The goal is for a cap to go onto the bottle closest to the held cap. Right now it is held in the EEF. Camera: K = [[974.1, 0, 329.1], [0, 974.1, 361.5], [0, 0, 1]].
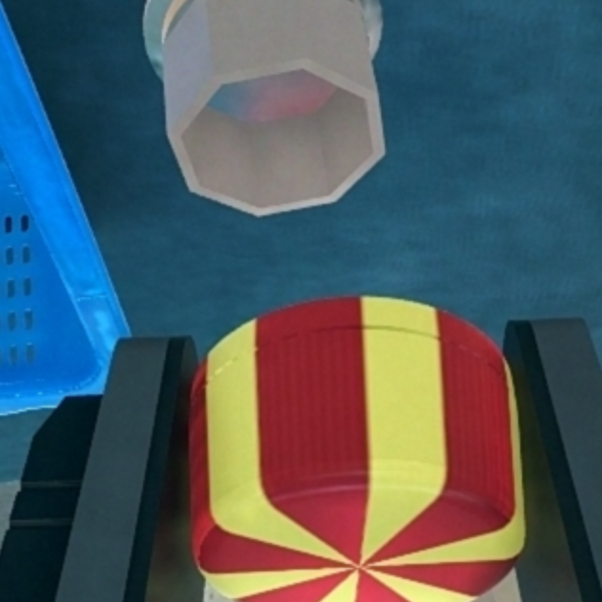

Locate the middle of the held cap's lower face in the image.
[351, 400]
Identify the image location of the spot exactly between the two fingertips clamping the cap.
[353, 437]
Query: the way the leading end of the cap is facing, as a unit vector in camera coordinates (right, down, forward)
[-0.03, -0.79, 0.62]
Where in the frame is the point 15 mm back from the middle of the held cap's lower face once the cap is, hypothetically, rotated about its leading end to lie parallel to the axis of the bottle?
[374, 544]
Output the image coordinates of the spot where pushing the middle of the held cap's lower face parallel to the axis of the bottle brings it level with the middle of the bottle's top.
[310, 139]
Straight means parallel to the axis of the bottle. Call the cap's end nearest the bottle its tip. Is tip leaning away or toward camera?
away
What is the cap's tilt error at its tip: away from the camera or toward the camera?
The tip is off by 8.2° away from the camera.
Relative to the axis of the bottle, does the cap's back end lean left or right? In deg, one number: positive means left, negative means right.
5.3
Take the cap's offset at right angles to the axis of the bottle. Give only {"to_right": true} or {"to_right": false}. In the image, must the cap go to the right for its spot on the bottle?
{"to_right": false}
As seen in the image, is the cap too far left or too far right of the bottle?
Too far right
